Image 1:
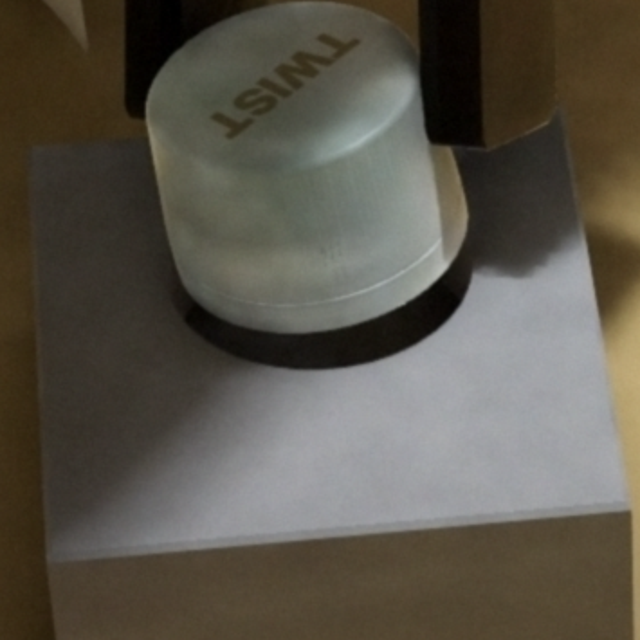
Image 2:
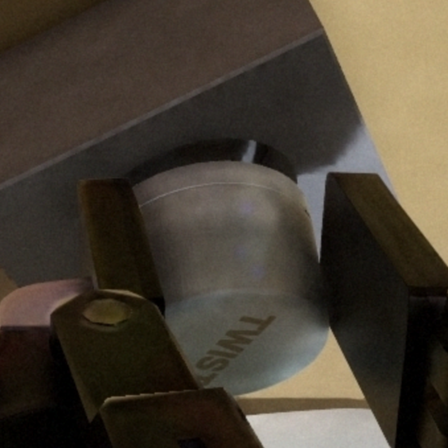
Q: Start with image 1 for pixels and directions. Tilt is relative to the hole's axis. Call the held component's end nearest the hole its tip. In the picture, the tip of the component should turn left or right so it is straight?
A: left
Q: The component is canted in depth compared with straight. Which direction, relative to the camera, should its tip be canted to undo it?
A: Away from the camera
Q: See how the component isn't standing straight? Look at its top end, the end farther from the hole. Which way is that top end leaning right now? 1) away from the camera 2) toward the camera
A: 1
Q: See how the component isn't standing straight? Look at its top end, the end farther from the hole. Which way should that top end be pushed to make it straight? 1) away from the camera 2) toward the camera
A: 2
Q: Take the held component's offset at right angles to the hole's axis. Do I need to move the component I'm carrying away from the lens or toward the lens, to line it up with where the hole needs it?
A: I need to move it toward the lens.
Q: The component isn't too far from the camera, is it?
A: Yes, it is.
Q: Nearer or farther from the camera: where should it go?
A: nearer
